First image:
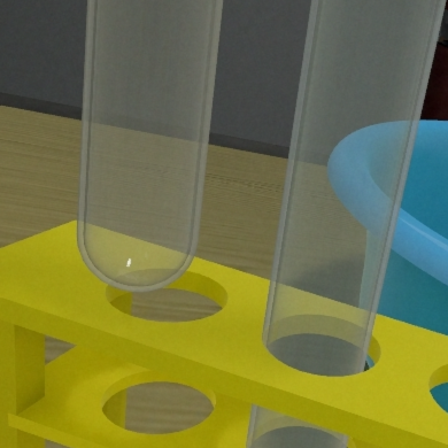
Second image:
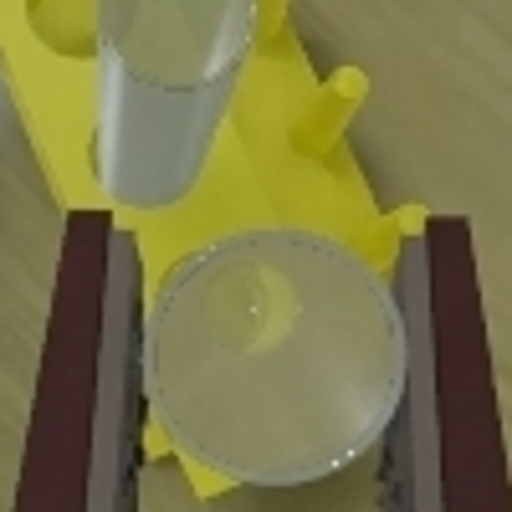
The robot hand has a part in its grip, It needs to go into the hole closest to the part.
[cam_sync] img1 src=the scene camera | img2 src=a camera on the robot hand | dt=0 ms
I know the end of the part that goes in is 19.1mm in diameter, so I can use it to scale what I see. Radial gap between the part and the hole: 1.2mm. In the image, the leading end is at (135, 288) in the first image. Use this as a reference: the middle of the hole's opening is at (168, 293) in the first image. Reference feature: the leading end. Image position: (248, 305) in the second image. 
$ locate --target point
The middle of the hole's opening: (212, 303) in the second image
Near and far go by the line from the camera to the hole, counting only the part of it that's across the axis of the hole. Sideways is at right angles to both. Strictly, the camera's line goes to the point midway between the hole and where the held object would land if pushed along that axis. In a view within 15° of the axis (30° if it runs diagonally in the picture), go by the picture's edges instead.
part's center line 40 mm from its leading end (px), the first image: (152, 62)
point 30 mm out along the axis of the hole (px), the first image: (180, 141)
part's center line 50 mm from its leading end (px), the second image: (251, 312)
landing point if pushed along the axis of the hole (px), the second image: (247, 306)
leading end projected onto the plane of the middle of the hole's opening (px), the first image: (134, 300)
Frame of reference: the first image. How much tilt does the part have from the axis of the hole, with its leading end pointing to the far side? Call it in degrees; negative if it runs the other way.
-6
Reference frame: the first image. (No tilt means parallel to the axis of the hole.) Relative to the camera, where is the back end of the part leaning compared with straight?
Away from the camera
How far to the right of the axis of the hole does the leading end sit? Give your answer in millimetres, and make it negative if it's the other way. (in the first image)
-5.7
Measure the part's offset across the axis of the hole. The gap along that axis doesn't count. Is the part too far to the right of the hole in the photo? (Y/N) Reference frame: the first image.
N
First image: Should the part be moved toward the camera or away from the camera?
away from the camera
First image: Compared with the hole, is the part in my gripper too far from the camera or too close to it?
It's too close to the camera.
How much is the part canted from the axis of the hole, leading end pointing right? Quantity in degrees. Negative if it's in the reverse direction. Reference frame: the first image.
-1
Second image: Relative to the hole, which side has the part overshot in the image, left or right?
Right
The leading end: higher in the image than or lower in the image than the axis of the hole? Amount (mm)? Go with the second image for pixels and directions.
lower, 0.6 mm
